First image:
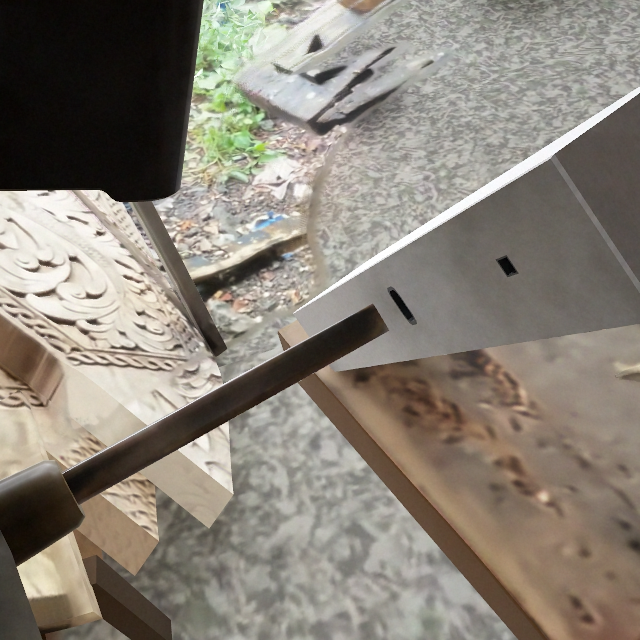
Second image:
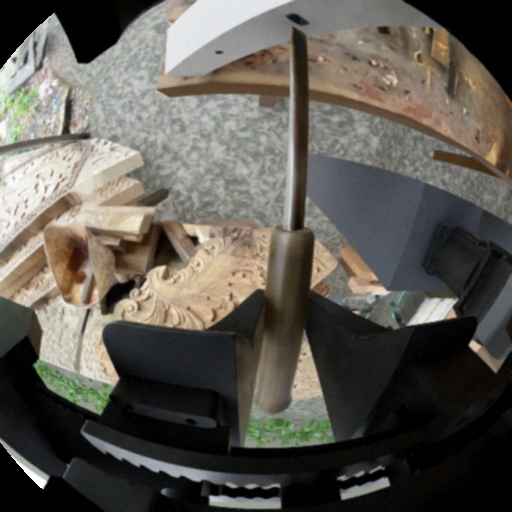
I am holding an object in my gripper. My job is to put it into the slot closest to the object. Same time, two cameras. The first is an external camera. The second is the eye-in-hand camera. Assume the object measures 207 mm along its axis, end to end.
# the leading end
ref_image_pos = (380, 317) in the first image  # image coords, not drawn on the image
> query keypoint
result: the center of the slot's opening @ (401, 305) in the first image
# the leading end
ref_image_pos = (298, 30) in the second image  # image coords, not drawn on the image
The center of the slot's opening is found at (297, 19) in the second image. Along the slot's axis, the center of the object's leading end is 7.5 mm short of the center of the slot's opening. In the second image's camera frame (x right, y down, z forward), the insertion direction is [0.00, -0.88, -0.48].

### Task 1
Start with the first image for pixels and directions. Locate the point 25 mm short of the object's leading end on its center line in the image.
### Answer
(305, 358)
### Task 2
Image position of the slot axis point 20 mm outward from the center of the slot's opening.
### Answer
(346, 346)
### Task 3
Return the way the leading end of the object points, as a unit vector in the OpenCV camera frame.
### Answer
[0.83, -0.44, 0.35]
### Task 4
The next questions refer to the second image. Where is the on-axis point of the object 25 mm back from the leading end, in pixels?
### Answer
(299, 74)
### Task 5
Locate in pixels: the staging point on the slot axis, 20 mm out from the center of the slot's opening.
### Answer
(298, 54)
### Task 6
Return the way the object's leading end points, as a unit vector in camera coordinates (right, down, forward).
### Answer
[0.03, -0.94, -0.35]
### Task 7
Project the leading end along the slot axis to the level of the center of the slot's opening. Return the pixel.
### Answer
(298, 18)
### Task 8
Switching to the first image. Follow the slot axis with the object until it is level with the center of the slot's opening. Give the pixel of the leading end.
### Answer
(401, 302)
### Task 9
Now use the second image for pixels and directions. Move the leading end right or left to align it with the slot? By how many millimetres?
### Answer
0.3 mm left
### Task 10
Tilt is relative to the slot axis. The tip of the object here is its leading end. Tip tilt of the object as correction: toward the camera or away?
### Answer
As correction, the tip should be tilted 8.6° toward the camera.
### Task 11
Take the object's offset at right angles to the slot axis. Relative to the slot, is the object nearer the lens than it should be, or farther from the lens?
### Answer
Nearer
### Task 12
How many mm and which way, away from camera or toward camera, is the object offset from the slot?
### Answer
1.5 mm toward the camera.
